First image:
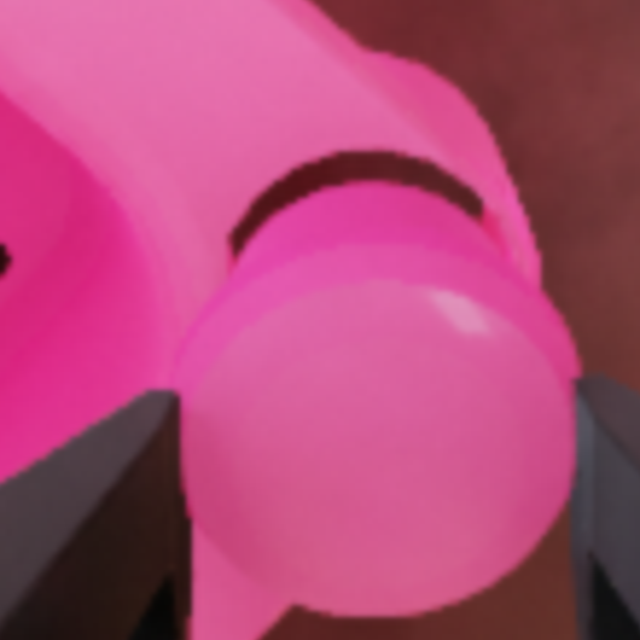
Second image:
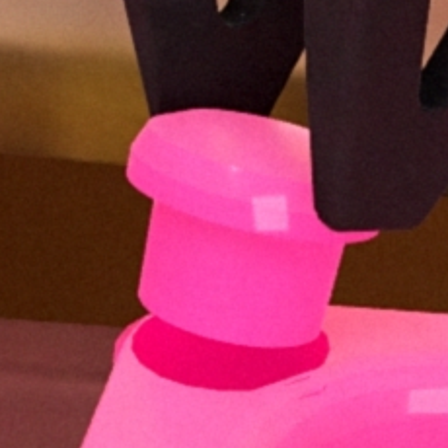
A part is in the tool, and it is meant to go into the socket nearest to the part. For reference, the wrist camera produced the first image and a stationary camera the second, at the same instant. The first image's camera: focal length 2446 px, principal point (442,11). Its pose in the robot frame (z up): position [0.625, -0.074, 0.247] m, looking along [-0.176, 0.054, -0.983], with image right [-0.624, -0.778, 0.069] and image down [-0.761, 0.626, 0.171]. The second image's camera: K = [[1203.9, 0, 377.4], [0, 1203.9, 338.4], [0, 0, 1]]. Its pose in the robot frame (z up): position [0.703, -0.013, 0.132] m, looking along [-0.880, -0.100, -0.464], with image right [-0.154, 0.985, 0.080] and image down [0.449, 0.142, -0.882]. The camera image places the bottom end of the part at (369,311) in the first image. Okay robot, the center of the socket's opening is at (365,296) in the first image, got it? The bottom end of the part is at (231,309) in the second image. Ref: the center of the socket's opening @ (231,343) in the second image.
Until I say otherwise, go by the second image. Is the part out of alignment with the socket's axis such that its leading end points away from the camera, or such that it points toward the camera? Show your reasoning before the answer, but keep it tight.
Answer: If it were straight, the part would be seen about 63° from end-on
It's seen about 71° from end-on
Its rear end leans 71 - 63 = 8° away from the camera, so its leading end points toward the camera
So: toward

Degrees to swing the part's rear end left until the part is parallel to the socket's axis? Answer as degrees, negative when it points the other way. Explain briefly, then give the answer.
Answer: Leading end at (231,309)
20 mm back along its center line: (266,148)
If it were straight, that would be at (235,150)
The difference has a component of 31.4 px right
At about 8.9 px/mm, that's 31.4 / 8.9 = 3.5 mm
Its rear end leans asin(3.5 / 20) = 10° that way, so its leading end points left
So: 10
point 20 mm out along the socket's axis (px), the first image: (376,377)
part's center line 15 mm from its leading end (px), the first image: (376,416)
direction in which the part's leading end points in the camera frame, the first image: [-0.06, -0.38, 0.92]
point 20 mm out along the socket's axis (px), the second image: (235,188)
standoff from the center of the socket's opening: 4.6 mm
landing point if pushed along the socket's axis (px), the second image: (230,343)
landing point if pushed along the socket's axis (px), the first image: (367,294)

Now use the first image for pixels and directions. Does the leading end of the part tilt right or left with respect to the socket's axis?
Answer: right
